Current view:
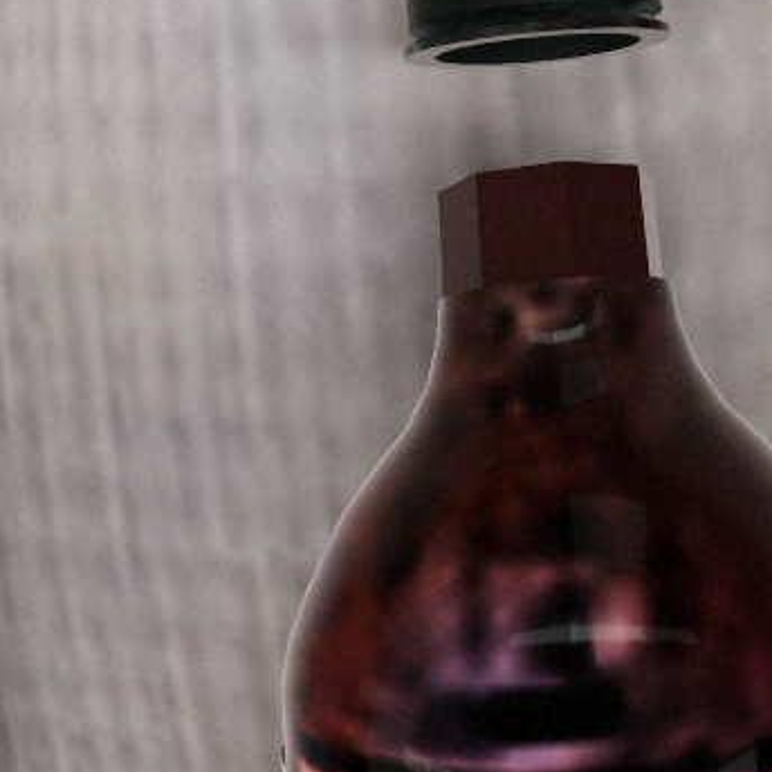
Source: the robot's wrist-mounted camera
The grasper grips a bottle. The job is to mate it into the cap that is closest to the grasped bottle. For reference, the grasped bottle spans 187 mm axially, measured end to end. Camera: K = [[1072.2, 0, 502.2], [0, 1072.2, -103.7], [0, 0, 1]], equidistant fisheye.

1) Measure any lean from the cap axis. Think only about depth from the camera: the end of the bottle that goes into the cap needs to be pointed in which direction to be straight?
Toward the camera
